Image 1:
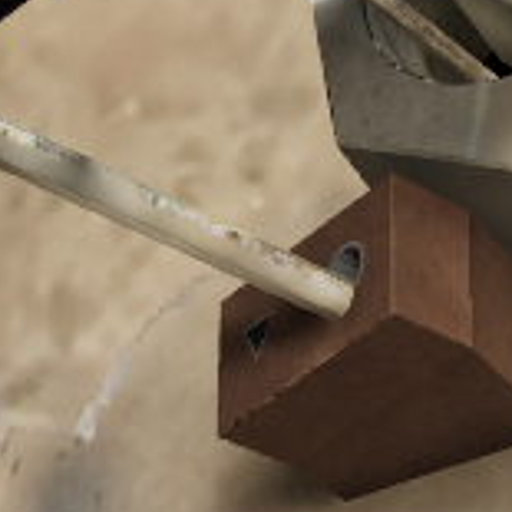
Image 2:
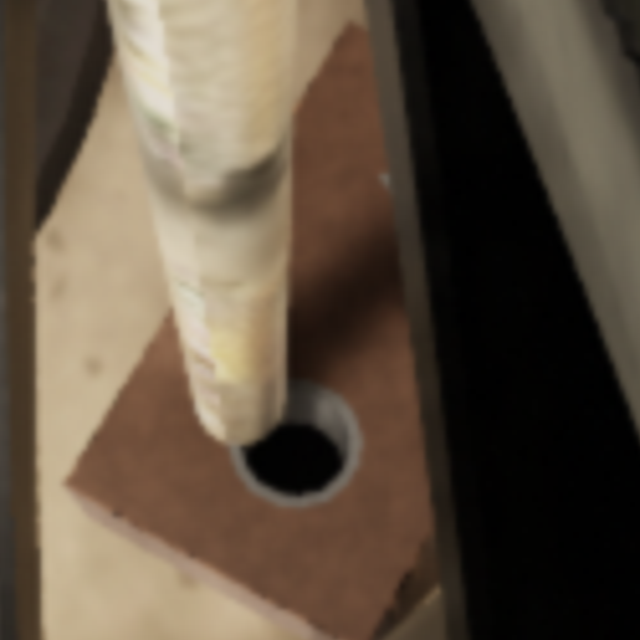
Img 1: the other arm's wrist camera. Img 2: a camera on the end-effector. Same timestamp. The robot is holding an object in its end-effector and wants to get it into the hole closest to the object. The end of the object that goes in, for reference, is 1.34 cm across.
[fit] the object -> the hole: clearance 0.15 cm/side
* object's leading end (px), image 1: (339, 300)
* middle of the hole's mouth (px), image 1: (344, 271)
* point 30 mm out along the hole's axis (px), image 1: (269, 236)
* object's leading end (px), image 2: (240, 401)
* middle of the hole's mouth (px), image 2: (295, 442)
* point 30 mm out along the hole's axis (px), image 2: (297, 395)
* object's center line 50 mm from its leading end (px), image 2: (232, 307)
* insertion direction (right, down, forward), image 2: [-0.01, 0.42, 0.91]
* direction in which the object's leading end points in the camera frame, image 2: [-0.02, 0.41, 0.91]
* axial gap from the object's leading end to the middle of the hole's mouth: 0.0010 m
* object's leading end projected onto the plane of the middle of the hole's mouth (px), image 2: (240, 402)
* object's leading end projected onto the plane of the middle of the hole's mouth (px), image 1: (341, 301)
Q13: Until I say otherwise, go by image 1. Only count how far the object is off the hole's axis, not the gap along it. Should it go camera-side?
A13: No.
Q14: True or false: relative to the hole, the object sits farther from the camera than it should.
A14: False
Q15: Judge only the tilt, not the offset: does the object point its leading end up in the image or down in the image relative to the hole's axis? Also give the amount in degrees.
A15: down, 1°
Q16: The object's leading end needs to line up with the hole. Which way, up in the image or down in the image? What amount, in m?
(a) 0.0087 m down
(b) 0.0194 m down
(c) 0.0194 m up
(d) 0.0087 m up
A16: d
